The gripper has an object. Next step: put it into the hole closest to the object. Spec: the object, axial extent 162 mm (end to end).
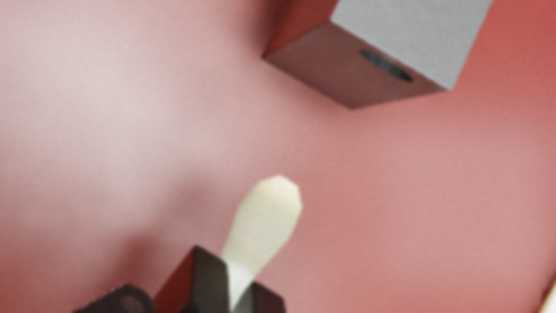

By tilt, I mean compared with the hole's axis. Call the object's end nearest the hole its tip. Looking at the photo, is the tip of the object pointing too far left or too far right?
It's pointing too far right.
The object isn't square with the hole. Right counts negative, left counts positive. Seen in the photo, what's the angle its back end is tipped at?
5°
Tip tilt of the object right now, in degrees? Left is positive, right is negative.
-5°
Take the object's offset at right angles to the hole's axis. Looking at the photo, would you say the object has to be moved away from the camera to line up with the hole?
No
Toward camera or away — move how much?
4.2 mm toward the camera.
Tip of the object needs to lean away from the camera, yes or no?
Yes
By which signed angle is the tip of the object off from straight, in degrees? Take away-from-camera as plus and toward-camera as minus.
-6°
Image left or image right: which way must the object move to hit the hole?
Image right
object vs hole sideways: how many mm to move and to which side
6.9 mm, right
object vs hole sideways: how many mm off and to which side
6.9 mm, left
